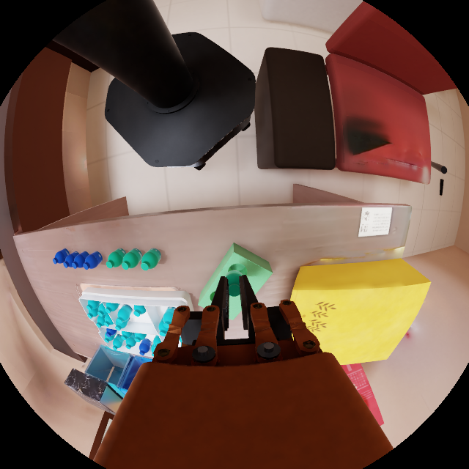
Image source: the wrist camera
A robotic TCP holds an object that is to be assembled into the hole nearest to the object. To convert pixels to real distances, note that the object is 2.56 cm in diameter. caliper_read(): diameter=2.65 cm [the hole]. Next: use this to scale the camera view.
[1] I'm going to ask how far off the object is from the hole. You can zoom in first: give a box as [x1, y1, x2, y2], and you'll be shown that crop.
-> [180, 230, 280, 330]
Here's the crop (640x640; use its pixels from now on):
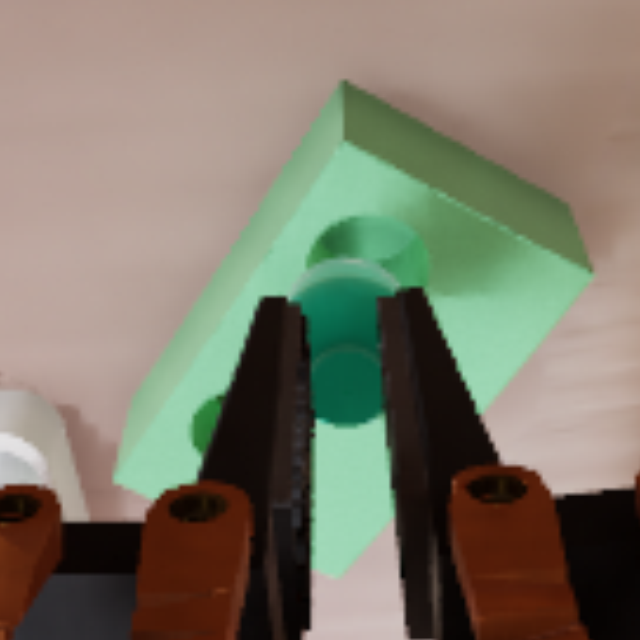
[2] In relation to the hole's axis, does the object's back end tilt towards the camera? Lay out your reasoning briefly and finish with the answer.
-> If it were straight, the object would be seen about 34° from end-on
It's seen about 17° from end-on
Its back end leans 34 - 17 = 17° towards the camera, so its leading end points away from the camera
Answer: Yes
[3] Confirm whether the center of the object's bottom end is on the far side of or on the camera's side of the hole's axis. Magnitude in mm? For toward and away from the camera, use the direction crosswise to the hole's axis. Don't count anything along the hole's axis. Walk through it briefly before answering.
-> Leading end at (346, 316), hole at (368, 268)
Gap along the axis ≈ 30.3 mm
Pushed straight in, it lands at (345, 236)
Its miss has a component of 32.2 px towards the camera
Scale that way ≈ 4.05 px/mm
Offset = 32.2 / 4.05 = 8.0 mm
Answer: Camera's side, 8.0 mm
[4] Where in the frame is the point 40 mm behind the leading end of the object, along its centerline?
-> (347, 389)
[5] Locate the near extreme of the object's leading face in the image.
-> (344, 255)
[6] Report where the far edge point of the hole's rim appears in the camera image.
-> (369, 319)
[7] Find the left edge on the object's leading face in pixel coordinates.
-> (283, 318)
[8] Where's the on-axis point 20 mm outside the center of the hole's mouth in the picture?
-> (370, 320)
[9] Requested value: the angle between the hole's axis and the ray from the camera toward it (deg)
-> 31°
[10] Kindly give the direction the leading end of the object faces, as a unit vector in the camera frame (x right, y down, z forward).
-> [-0.01, -0.05, 1.00]
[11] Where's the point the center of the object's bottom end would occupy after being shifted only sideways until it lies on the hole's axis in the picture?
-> (371, 349)
